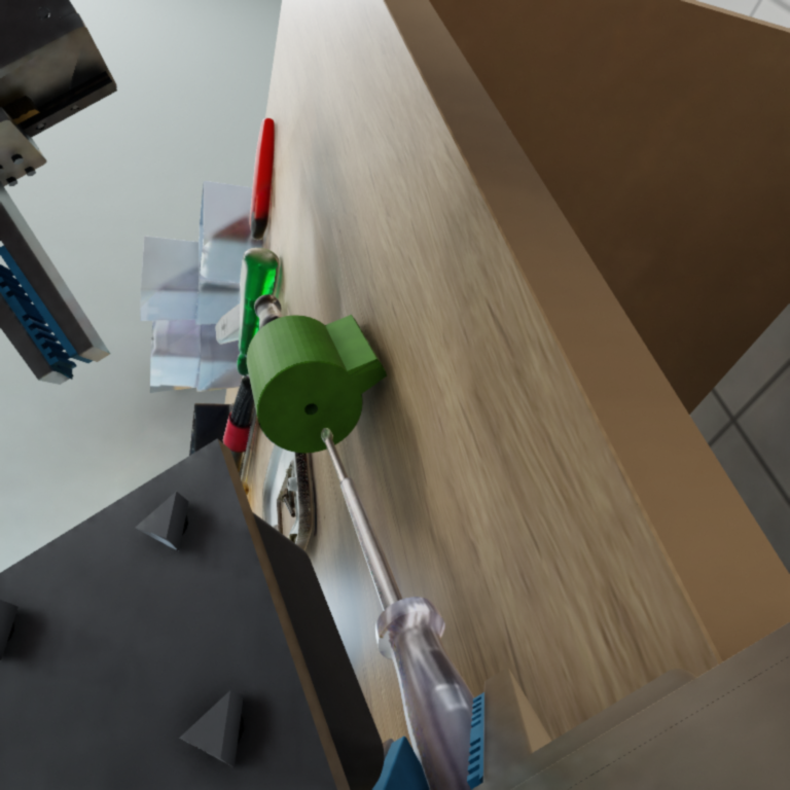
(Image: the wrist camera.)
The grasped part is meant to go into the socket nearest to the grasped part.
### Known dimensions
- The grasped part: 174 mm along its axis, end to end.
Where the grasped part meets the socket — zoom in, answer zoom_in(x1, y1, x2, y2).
zoom_in(260, 390, 370, 500)
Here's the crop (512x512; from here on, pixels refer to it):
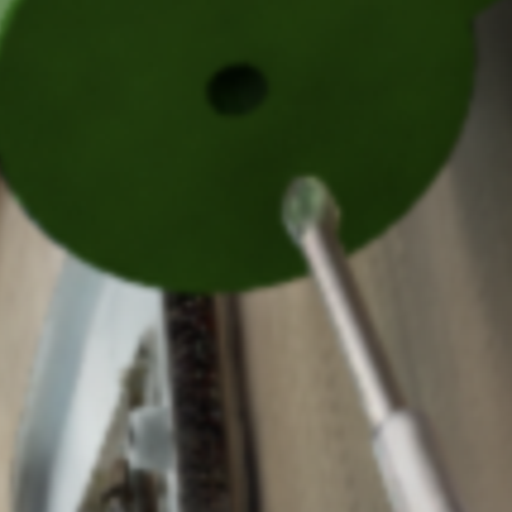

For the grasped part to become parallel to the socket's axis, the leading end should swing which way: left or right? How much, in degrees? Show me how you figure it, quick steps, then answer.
Leading end at (303, 192)
30 mm back along its center line: (389, 413)
If it were straight, that would be at (382, 411)
The difference has a component of 6.1 px right
At about 14.05 px/mm, that's 6.1 / 14.05 = 0.4 mm
Its rear end leans asin(0.4 / 30) = 1° that way, so its leading end points left
Final answer: right, 1 deg

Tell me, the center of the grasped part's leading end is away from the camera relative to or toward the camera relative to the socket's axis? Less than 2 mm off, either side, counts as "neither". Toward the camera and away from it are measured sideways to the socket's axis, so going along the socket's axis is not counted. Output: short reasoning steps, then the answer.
Leading end at (303, 192), socket at (237, 90)
Gap along the axis ≈ 11.9 mm
Pushed straight in, it lands at (276, 118)
Its miss has a component of 38.9 px away from the camera
Scale that way ≈ 10.29 px/mm
Offset = 38.9 / 10.29 = 3.8 mm
Final answer: away

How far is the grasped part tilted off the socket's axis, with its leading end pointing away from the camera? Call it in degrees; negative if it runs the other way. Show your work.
If it were straight, the grasped part would be seen about 34° from end-on
It's seen about 34° from end-on
Its rear end leans 34 - 34 = 0°
Final answer: 0

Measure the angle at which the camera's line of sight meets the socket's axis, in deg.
32 deg

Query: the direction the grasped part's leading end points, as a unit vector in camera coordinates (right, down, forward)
[-0.29, -0.48, 0.83]

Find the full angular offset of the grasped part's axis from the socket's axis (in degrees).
1 deg
